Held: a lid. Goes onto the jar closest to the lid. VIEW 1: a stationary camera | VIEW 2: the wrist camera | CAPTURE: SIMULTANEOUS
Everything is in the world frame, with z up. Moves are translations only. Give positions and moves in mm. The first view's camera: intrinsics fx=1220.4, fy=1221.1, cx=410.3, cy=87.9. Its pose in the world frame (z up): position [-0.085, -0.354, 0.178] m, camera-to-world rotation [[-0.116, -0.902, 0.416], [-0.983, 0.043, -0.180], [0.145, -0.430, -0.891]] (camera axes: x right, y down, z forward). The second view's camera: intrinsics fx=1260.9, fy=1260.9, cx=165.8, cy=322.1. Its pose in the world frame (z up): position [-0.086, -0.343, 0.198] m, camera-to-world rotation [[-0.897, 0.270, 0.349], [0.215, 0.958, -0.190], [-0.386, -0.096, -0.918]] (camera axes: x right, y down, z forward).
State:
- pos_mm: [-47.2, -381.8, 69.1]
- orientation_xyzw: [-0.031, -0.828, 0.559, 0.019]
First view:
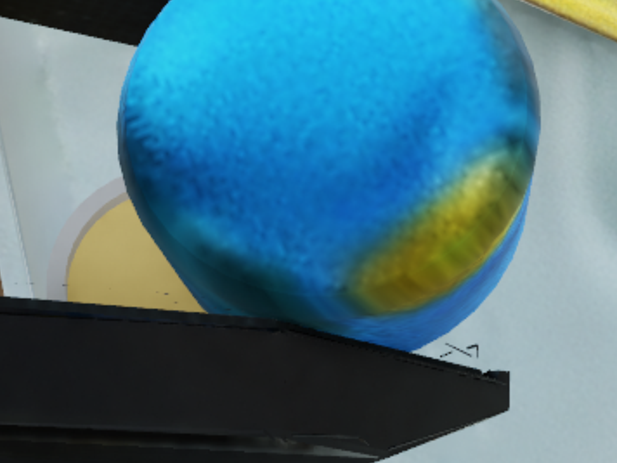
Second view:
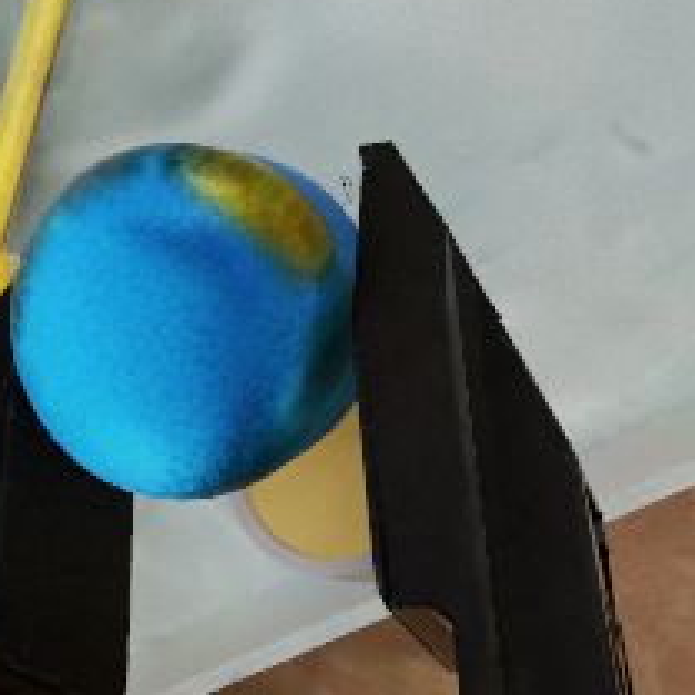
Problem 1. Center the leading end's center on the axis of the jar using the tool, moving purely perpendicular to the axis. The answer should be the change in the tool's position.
[2.6, 16.5, 0.0]
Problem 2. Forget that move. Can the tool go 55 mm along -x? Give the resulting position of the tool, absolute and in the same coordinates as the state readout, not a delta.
[-102.2, -381.8, 69.1]
